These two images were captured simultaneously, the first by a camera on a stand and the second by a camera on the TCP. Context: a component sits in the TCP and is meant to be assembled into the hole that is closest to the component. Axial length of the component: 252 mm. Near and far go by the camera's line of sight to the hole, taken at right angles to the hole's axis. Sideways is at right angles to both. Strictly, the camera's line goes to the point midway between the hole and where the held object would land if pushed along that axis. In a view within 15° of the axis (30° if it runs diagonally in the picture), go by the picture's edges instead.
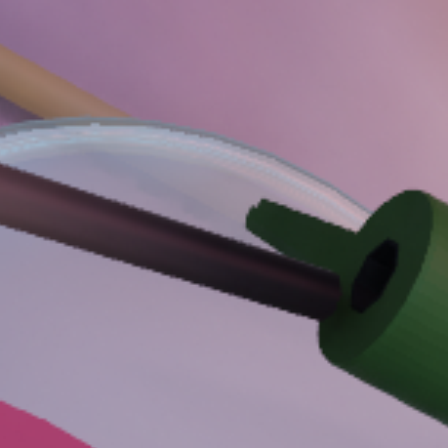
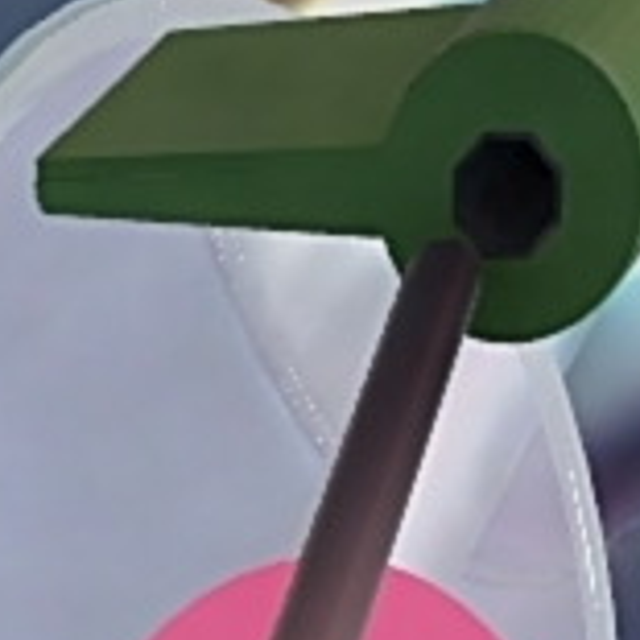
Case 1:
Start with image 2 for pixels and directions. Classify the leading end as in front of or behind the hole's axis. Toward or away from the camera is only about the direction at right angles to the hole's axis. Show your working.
Image 2: leading end at (444,275), hole at (506,196)
Image 1: leading end at (325,296), hole at (374,275)
Let g be the gap along the axis, d the offset away from image 2's camera, and s the offset to the right in image 2
s ≈ 0.2 mm
In image 2 it looks 5.0 mm out along the axis: 0.53 g + 0.85 d = 5.0
In image 1 it looks 2.9 mm out along the axis: 0.92 g + 0.27 d - 0.29 s = 2.9
Solving: g = 1.8 mm, d = 4.7 mm
Answer: behind

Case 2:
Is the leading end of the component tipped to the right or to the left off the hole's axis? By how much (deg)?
15° left

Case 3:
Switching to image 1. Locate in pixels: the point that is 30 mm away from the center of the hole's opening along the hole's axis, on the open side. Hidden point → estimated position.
(88,119)

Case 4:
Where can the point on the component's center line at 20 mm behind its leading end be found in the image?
(139,237)

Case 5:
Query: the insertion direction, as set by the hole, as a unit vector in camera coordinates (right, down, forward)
[0.79, 0.46, 0.41]

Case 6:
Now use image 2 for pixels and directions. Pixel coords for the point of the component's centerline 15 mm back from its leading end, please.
(385,442)

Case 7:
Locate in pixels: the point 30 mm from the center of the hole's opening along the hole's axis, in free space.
(276,465)

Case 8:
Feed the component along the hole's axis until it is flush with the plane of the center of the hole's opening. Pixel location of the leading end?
(456,260)

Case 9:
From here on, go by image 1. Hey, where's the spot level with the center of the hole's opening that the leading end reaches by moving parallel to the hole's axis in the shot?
(342,305)

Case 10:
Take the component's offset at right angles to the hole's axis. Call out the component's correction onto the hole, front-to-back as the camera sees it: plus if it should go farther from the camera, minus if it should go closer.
-3.1 mm

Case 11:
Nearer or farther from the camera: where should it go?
nearer
